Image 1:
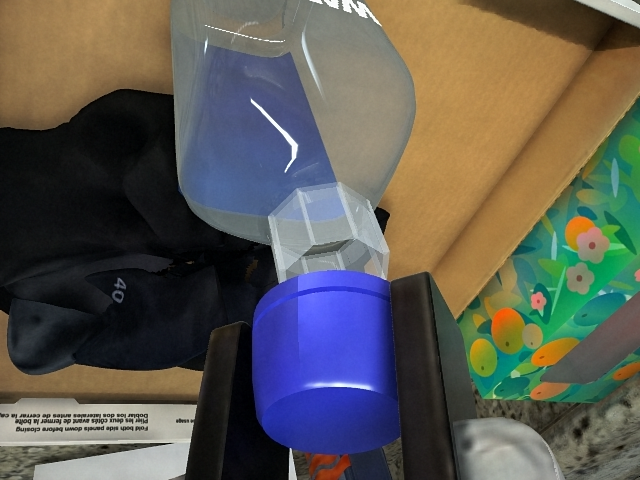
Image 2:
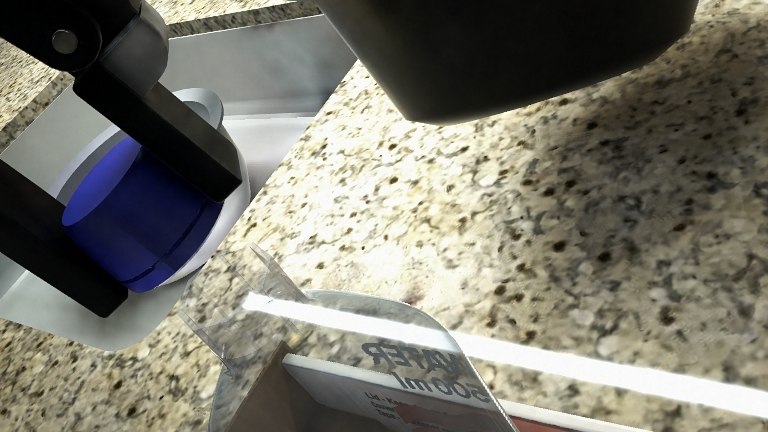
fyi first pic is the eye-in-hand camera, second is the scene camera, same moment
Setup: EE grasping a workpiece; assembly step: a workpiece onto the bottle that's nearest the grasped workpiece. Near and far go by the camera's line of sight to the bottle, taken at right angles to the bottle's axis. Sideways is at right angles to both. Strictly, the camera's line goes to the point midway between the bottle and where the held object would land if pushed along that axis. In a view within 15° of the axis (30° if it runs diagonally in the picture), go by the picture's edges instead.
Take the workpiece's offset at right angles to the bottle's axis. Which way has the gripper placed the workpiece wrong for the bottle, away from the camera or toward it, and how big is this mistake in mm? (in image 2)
Away from the camera, 5.1 mm.

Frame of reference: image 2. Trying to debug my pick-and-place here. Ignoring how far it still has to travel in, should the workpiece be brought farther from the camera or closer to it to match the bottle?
Closer

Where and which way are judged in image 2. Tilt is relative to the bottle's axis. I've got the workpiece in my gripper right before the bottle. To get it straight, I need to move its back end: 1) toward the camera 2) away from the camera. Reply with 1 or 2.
1

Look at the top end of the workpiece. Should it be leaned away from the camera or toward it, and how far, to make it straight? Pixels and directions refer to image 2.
Toward the camera, 8 degrees

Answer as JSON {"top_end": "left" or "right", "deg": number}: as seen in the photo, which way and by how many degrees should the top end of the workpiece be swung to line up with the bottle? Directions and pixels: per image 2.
{"top_end": "right", "deg": 9}

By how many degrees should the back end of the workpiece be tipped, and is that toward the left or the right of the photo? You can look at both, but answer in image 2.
9°, toward the right.

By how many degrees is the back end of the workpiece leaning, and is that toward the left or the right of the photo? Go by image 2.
9°, toward the left.
